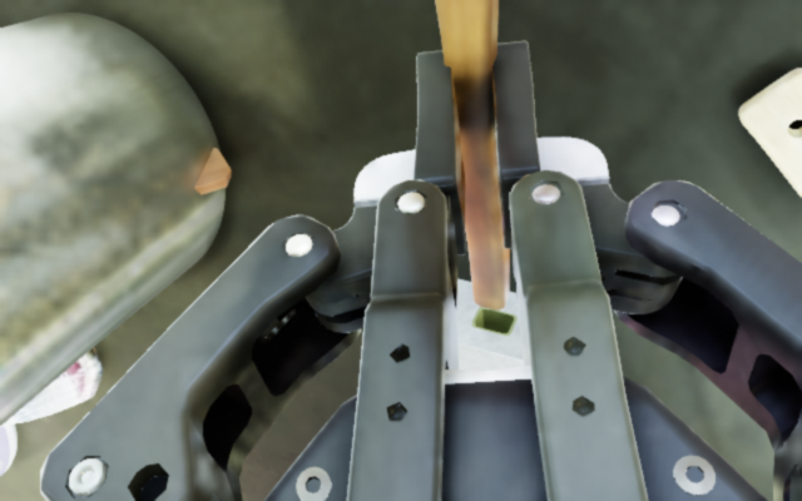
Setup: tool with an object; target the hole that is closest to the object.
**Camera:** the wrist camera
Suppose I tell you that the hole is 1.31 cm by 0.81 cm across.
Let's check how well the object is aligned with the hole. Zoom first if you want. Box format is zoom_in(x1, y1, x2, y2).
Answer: zoom_in(410, 180, 570, 340)
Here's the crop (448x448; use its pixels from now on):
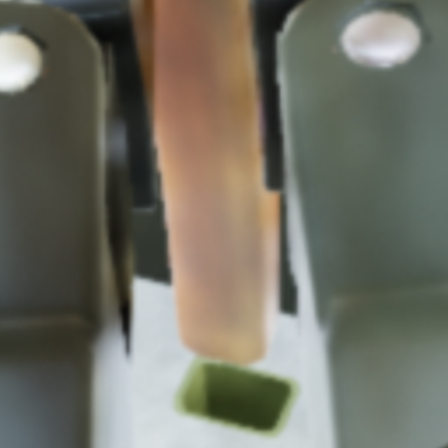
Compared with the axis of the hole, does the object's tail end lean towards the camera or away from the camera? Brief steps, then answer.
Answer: If it were straight, the object would be seen about 34° from end-on
It's seen about 22° from end-on
Its tail end leans 34 - 22 = 12° towards the camera, so its leading end points away from the camera
So: towards
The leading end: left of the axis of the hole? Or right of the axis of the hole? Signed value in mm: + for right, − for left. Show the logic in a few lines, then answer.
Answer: Leading end at [229, 342], hole at [236, 396]
Gap along the axis ≈ 12.1 mm
Pushed straight in, it lands at [233, 394]
Its miss has a component of 2.7 px left
Scale that way ≈ 7.82 px/mm
Offset = 2.7 / 7.82 = 0.3 mm
So: -0.3
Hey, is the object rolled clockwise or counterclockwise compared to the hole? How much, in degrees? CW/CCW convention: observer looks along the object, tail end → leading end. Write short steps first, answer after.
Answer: Across its leading end, its midline runs from [193, 335] to [264, 349]
Matched to the hole, that would run from [194, 332] to [263, 352]
So it's rolled about 5° counterclockwise
So: counterclockwise, 5°
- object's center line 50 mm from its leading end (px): [215, 164]
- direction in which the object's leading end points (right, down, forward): [0.13, 0.43, 0.90]
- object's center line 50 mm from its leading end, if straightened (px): [207, 82]
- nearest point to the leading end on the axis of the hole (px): [232, 344]
